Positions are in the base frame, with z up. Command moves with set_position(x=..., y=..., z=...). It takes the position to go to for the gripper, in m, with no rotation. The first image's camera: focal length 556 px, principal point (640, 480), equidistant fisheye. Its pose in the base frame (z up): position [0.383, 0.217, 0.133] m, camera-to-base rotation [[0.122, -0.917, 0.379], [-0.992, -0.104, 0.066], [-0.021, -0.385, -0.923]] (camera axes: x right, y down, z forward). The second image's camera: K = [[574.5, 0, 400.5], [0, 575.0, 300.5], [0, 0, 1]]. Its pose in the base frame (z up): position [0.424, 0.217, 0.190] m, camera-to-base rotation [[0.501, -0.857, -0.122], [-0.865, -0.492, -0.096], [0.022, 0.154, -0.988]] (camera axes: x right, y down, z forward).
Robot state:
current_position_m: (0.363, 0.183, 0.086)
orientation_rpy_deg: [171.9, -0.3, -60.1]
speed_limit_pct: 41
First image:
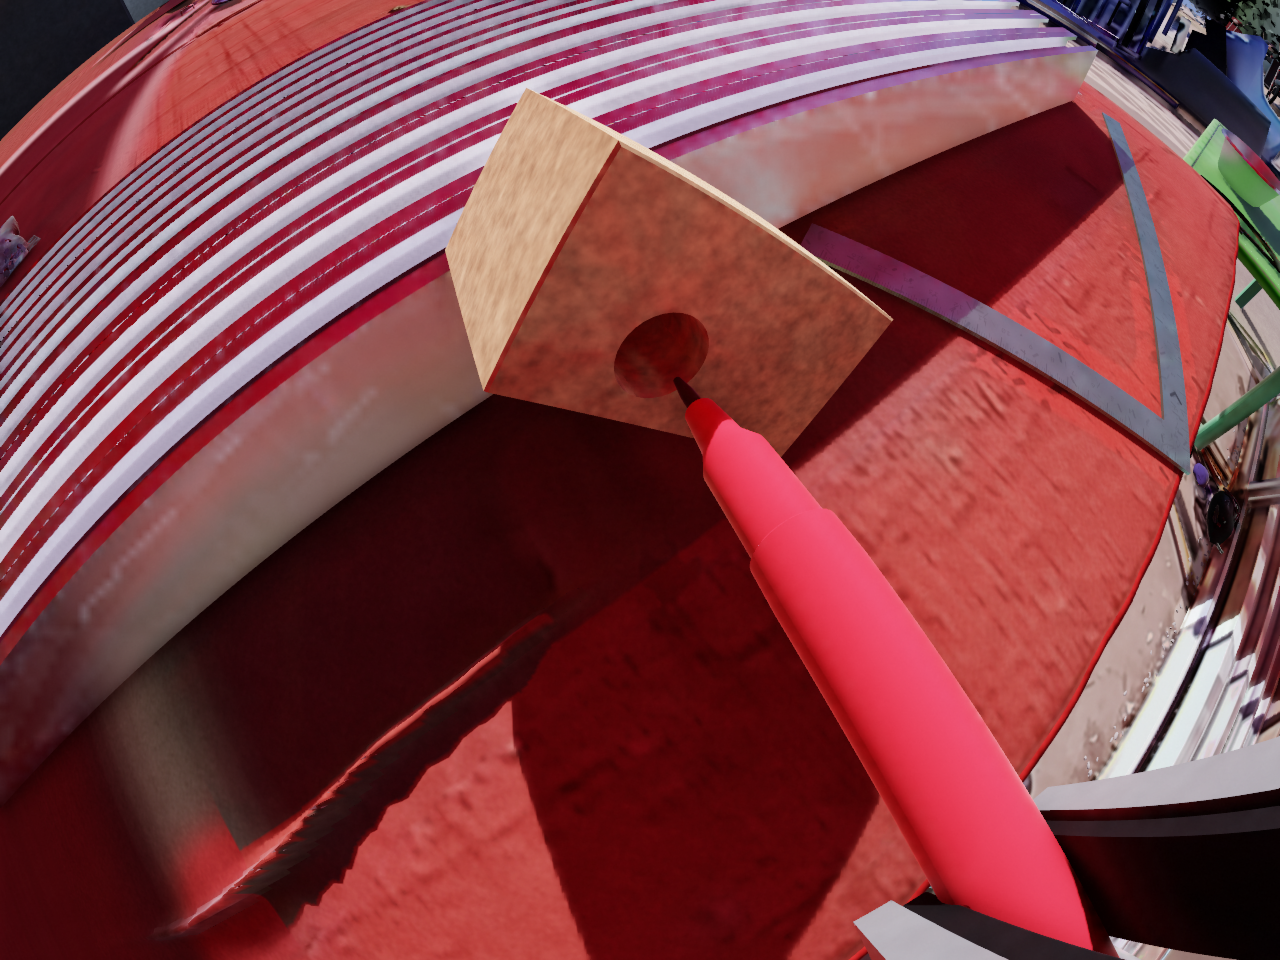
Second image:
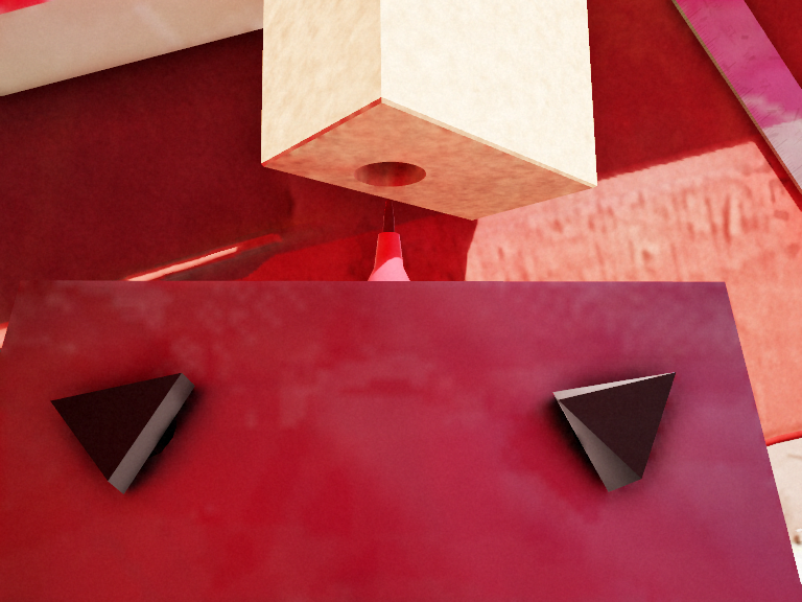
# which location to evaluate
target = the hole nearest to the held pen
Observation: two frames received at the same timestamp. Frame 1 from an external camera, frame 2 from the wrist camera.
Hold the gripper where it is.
set_position(x=0.363, y=0.183, z=0.086)
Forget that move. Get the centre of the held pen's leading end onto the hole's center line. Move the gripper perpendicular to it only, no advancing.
set_position(x=0.363, y=0.183, z=0.086)
